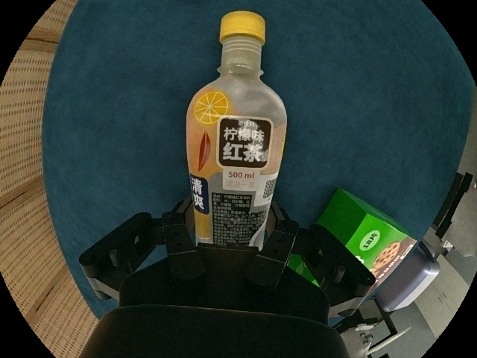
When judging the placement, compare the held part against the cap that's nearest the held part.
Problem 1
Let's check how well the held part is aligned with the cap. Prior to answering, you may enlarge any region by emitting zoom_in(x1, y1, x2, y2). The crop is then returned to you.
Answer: zoom_in(150, 0, 360, 210)
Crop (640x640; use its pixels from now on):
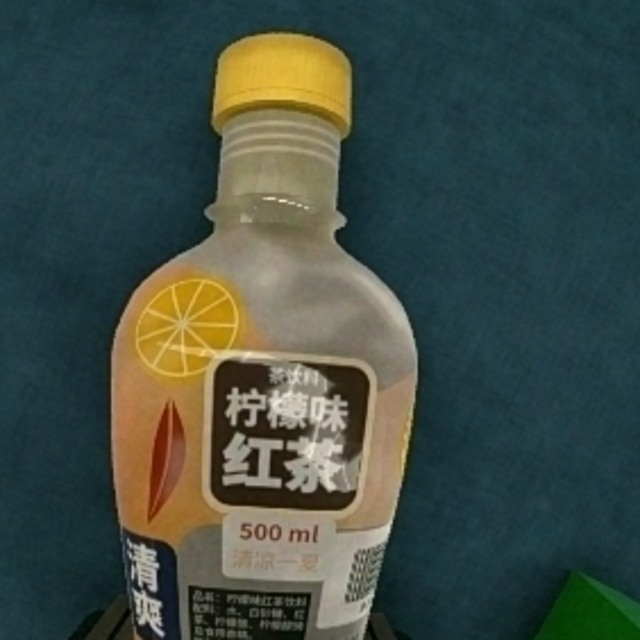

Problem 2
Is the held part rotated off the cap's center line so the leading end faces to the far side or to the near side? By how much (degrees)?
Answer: 1° to the far side

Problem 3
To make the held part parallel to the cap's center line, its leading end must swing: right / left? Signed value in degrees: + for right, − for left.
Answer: -1

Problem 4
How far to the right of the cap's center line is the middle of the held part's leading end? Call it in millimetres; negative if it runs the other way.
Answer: 0

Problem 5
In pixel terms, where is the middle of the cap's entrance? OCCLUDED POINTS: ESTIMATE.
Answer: (280, 127)

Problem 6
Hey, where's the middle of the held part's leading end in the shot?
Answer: (281, 133)

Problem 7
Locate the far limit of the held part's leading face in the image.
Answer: (280, 153)

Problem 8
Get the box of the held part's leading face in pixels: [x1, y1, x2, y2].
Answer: [223, 109, 340, 154]

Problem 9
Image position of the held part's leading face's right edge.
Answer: (340, 139)

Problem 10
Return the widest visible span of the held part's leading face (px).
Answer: 117

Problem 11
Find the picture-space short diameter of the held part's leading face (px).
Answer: 44

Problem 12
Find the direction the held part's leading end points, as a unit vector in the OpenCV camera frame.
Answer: [0.07, -0.94, -0.34]

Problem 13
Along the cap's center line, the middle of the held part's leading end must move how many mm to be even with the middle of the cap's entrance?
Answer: 2 mm

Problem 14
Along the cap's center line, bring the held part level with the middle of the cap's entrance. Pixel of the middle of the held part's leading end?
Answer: (282, 125)
